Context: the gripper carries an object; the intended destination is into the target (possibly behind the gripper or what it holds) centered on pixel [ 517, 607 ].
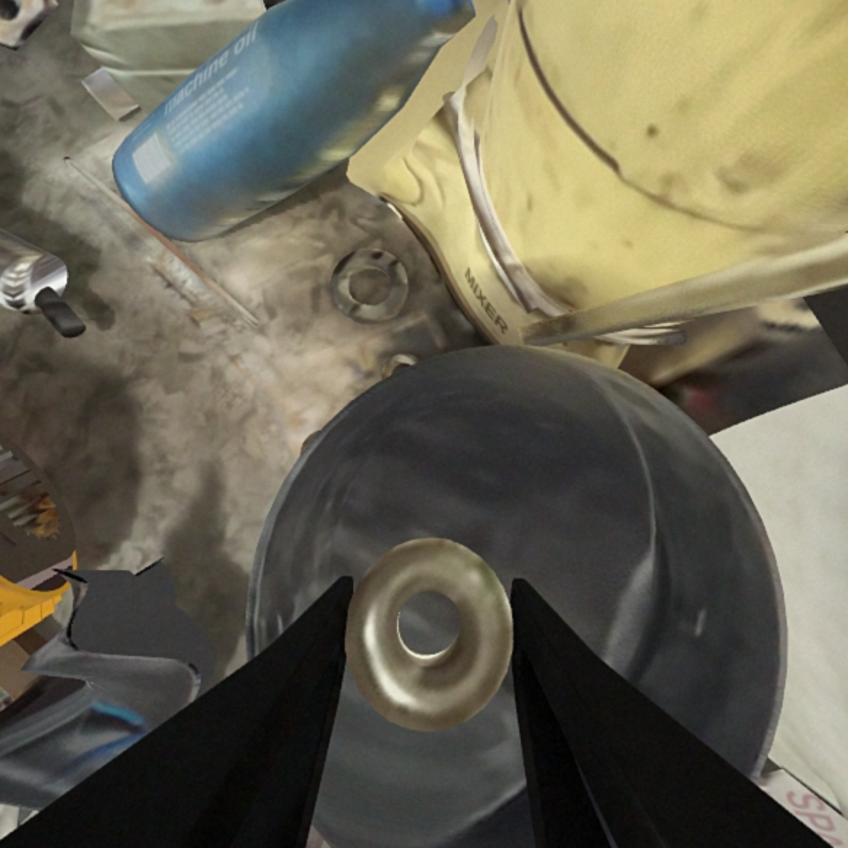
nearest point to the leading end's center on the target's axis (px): (526, 625)
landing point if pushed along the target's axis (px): (430, 601)
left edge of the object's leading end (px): (353, 641)
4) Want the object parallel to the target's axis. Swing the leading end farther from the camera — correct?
no
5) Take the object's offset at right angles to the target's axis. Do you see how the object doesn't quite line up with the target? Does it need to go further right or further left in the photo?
It needs to go further right.
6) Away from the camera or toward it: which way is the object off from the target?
toward
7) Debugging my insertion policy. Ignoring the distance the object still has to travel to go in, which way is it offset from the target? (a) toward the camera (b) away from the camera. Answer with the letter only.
a
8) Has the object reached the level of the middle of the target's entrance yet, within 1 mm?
no
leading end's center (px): (429, 619)
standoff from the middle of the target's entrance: 12.3 mm
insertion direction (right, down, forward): [-0.01, 0.16, 0.99]
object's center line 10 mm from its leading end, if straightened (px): (429, 636)
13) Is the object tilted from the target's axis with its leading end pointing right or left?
left
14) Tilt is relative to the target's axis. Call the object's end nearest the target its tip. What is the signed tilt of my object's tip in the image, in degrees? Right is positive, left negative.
-3°
